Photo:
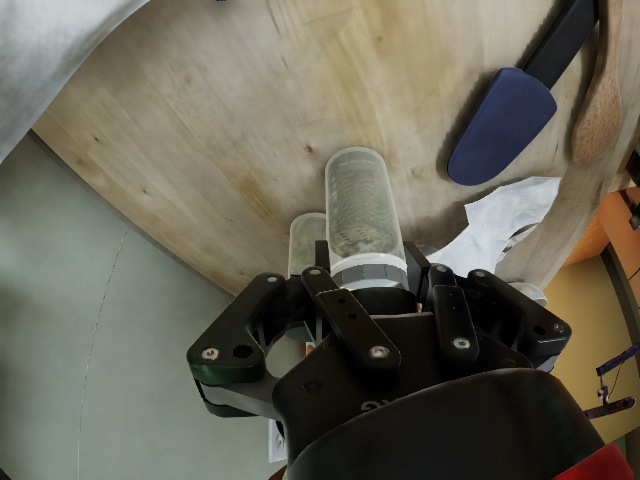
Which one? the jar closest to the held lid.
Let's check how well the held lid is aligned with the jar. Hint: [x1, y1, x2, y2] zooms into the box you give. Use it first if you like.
[300, 230, 440, 370]
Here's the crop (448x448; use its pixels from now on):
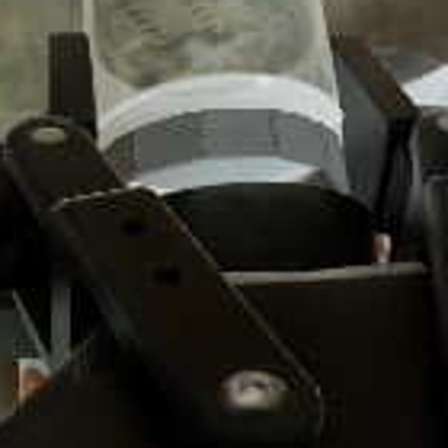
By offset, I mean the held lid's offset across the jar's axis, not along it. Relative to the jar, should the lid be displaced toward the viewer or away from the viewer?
Away from the viewer
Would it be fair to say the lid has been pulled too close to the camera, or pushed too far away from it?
pulled
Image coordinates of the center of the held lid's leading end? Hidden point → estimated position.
(224, 247)
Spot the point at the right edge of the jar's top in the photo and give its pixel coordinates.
(347, 195)
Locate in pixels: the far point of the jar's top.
(226, 254)
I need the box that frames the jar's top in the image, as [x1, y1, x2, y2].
[97, 154, 345, 255]
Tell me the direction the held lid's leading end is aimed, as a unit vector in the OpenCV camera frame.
[-0.01, -0.81, 0.58]
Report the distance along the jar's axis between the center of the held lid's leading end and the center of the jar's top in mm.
8.2 mm
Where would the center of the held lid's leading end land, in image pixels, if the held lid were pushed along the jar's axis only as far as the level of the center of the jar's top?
(219, 203)
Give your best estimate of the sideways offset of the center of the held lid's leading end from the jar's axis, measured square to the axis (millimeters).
3.7
